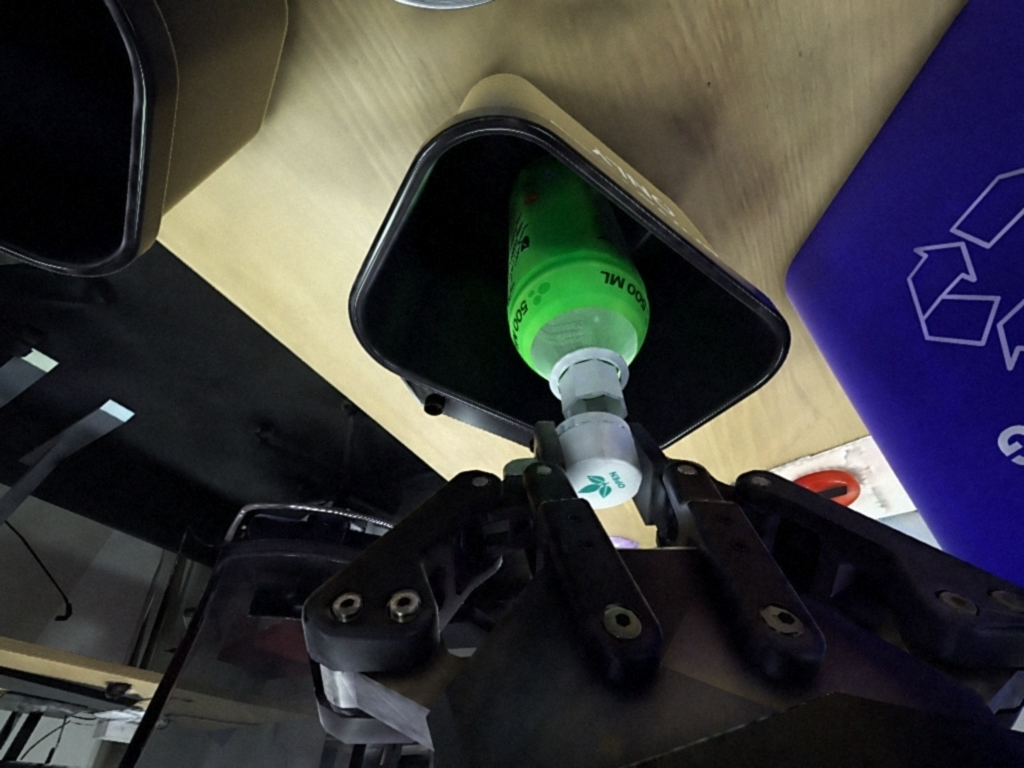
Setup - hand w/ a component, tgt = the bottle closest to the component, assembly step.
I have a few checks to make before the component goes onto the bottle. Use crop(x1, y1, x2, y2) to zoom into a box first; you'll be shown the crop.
crop(500, 360, 670, 530)
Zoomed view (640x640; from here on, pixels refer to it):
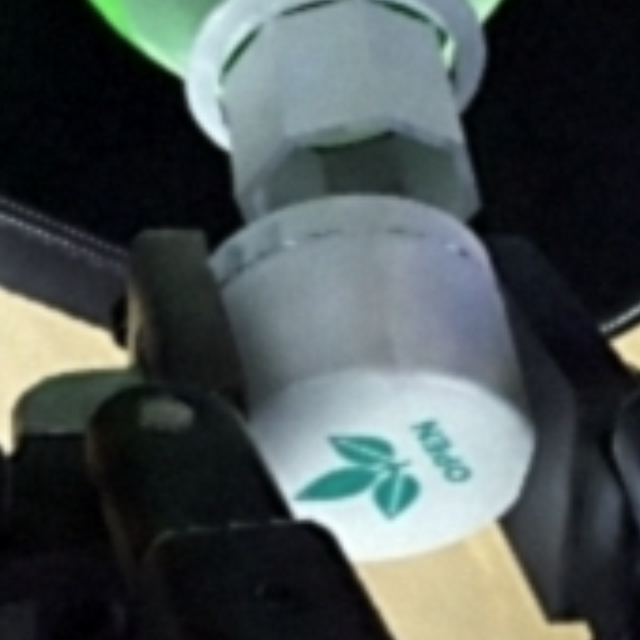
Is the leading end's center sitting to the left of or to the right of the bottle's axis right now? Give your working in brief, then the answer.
Leading end at (339, 297), bottle at (358, 202)
Gap along the axis ≈ 7.7 mm
Pushed straight on, it lands at (329, 238)
Its miss has a component of 34.5 px to the left
Scale that way ≈ 10.07 px/mm
Offset = 34.5 / 10.07 = 3.4 mm
Final answer: left
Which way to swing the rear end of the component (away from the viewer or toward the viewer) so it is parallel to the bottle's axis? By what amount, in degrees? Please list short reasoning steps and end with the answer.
If it were straight, the component would be seen about 52° from end-on
It's seen about 50° from end-on
Its rear end leans 52 - 50 = 2° toward the viewer, so its leading end points away from the viewer
Final answer: away, 2°
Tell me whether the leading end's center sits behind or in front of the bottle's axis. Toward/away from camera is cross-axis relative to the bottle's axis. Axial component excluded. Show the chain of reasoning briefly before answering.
Leading end at (339, 297), bottle at (358, 202)
Gap along the axis ≈ 7.7 mm
Pushed straight on, it lands at (329, 238)
Its miss has a component of 31.1 px away from the viewer
Scale that way ≈ 6.51 px/mm
Offset = 31.1 / 6.51 = 4.8 mm
Final answer: behind
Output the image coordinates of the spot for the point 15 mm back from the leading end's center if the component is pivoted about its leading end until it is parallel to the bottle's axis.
(360, 425)
